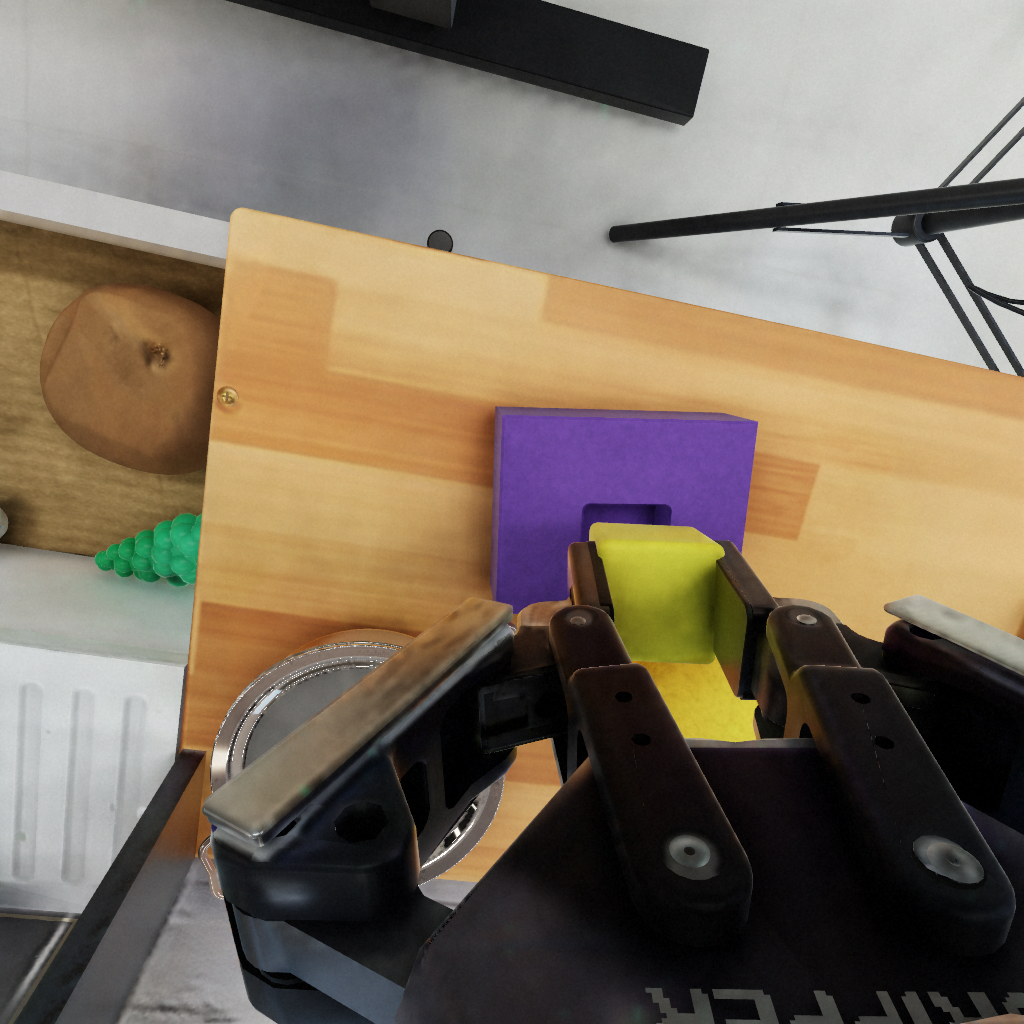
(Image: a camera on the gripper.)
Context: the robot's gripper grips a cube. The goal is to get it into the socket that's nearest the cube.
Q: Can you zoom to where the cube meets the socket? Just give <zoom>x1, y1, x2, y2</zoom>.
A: <zoom>470, 420, 710, 660</zoom>
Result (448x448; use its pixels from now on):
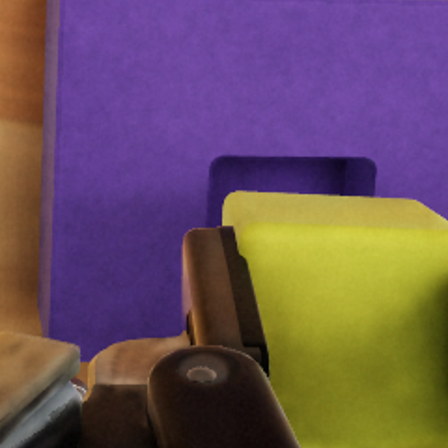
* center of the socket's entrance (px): (288, 238)
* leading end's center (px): (315, 290)
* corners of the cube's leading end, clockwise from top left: (223, 189), (421, 198), (406, 389), (212, 379)
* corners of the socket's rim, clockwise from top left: (210, 155), (377, 157), (362, 317), (199, 318)
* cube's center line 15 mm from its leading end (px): (333, 315)
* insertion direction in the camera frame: [-0.10, -0.25, 0.96]
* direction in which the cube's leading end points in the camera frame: [0.03, -0.14, 0.99]
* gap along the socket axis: 39 mm

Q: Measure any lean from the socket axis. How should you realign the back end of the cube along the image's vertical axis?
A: Tilt it down

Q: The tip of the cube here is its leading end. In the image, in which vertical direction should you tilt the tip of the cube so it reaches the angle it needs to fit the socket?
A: Up

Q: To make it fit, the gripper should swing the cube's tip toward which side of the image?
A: Left

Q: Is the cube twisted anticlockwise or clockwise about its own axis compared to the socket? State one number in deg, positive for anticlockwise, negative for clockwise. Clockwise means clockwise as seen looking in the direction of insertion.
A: 0

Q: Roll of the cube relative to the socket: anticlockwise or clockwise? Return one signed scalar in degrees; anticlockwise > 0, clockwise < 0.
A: 0

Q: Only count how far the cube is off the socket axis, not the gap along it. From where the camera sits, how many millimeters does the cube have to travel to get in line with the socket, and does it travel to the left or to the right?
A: 6 mm, to the right

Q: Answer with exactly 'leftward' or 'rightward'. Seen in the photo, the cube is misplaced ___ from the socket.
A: leftward

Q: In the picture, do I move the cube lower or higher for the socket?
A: Move it lower in the picture.

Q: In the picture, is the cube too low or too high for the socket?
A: It's too high in the picture.
